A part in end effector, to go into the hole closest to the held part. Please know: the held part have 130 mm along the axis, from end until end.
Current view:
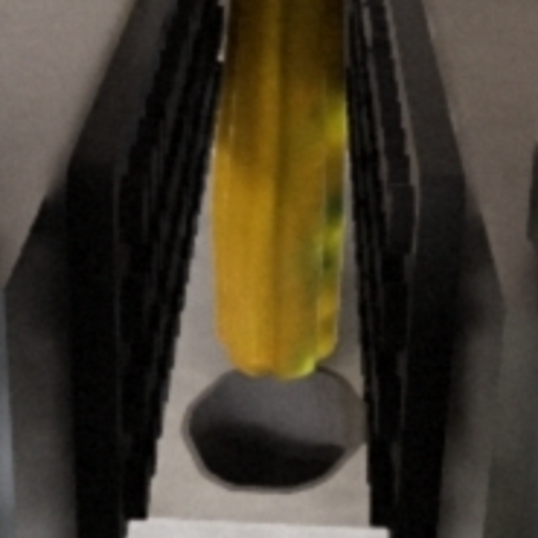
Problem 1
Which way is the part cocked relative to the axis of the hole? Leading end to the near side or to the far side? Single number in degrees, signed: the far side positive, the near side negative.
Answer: 4
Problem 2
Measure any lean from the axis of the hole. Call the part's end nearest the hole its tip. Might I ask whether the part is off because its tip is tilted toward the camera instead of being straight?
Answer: No
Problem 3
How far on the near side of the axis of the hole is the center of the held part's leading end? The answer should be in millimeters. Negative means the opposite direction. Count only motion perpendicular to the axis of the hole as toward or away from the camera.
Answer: -8.6
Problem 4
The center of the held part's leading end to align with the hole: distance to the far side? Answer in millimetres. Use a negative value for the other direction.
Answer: -8.6
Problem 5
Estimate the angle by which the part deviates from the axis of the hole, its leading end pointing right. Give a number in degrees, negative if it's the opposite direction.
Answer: -6
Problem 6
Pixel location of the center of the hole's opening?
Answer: [275, 422]
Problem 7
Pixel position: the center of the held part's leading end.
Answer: [276, 347]
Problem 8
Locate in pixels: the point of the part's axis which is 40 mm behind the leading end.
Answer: [286, 38]
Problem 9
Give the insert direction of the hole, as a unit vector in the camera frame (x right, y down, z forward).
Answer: [0.07, 0.73, 0.68]
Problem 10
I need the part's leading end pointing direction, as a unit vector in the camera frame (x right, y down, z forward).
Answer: [-0.05, 0.69, 0.72]
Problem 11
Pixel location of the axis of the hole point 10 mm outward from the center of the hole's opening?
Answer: [265, 353]
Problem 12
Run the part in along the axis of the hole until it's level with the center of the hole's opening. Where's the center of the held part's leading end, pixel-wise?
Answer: [278, 363]
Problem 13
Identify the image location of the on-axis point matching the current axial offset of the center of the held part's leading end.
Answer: [272, 405]
